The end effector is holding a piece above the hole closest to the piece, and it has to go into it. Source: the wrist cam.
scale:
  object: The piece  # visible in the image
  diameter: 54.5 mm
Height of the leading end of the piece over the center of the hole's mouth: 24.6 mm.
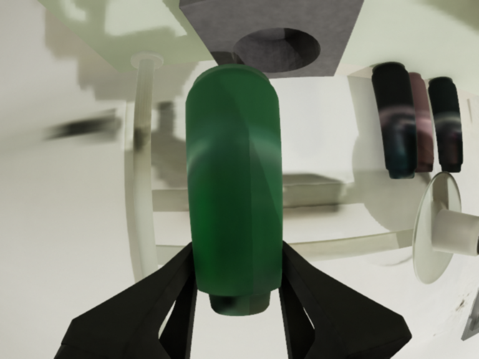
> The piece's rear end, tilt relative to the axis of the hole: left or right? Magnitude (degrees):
Right, 2 deg

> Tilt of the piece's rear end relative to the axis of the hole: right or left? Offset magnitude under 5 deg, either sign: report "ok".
ok

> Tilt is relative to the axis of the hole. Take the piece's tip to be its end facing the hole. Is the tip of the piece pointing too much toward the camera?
No

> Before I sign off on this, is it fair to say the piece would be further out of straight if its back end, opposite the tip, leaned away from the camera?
No

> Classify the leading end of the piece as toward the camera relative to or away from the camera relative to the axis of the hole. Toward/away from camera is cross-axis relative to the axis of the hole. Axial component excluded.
Away

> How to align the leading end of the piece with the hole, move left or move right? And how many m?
Right, 0.029 m

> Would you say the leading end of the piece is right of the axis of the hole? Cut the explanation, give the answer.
No

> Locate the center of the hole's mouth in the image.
(276, 53)

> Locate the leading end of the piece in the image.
(231, 92)

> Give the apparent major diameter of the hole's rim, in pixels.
89 px

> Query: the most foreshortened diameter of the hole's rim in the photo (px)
45 px

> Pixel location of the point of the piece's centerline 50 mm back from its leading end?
(234, 168)

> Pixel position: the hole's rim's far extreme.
(274, 72)

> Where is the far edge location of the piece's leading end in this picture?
(236, 114)

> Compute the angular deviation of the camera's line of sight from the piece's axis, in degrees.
50 deg

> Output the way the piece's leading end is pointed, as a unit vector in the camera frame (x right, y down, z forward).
[-0.04, -0.95, 0.32]

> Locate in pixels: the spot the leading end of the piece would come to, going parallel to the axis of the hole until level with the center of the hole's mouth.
(230, 58)
